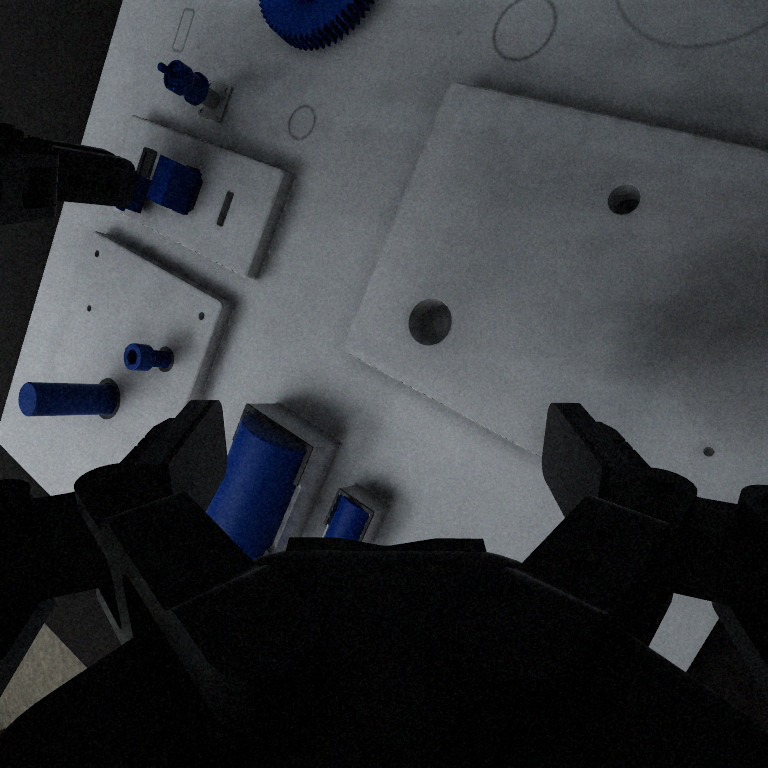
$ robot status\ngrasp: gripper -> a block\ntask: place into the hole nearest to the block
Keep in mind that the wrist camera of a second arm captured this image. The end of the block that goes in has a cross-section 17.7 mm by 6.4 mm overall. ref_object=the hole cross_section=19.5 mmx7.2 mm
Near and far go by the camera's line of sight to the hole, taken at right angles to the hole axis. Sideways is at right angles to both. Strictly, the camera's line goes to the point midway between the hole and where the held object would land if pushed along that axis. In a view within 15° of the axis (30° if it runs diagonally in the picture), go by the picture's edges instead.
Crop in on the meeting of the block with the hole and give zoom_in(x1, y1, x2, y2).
zoom_in(70, 130, 220, 280)
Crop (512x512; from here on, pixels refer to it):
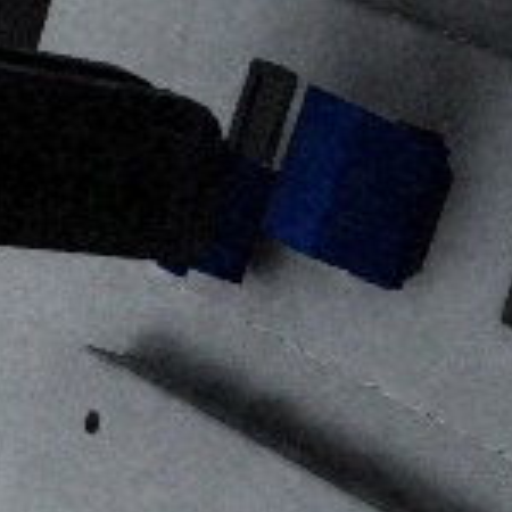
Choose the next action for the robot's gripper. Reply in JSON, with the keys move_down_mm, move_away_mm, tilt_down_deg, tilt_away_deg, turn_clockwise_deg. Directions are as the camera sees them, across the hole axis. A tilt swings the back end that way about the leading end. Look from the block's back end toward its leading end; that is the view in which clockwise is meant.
{"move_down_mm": -11.6, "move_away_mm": 8.0, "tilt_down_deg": 0, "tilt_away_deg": -1, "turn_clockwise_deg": -1}
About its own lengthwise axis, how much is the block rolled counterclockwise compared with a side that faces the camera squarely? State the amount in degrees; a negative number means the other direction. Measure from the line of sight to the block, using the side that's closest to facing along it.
-5
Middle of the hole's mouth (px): [252, 141]
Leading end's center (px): [247, 223]
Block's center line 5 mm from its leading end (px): [218, 211]
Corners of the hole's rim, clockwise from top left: [258, 72], [286, 84], [246, 209], [219, 196]
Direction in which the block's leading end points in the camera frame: [0.51, 0.03, 0.86]
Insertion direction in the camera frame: [0.48, 0.03, 0.87]
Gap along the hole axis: 2.5 mm
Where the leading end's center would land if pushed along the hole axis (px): [262, 228]
